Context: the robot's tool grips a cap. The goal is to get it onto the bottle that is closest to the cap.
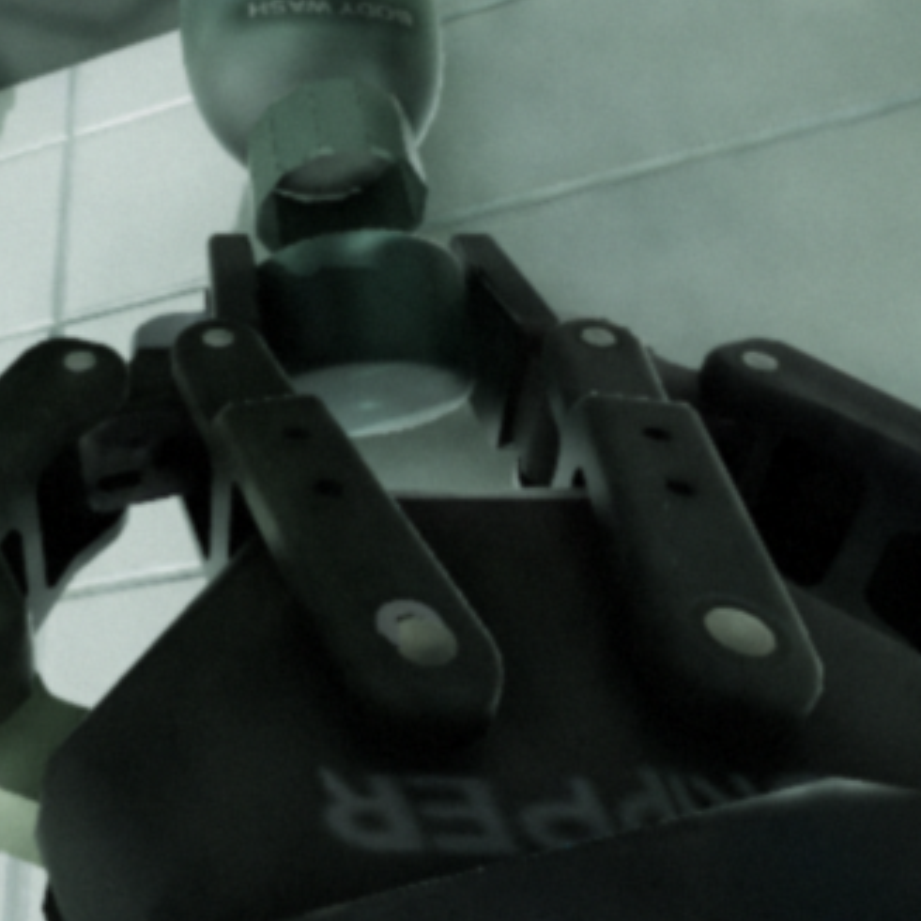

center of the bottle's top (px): [339, 213]
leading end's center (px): [350, 279]
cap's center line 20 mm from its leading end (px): [361, 383]
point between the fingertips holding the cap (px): [341, 280]
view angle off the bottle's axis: 44.6°
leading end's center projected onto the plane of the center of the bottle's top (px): [336, 206]
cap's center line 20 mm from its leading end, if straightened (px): [367, 370]
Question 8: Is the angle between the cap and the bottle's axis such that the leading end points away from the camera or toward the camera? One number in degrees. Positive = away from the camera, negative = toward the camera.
-11.8
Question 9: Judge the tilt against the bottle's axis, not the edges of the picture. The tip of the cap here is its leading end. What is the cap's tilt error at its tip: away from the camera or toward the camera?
The tip is off by 11.8° toward the camera.
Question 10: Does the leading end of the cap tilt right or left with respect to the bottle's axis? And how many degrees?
right, 4.3°
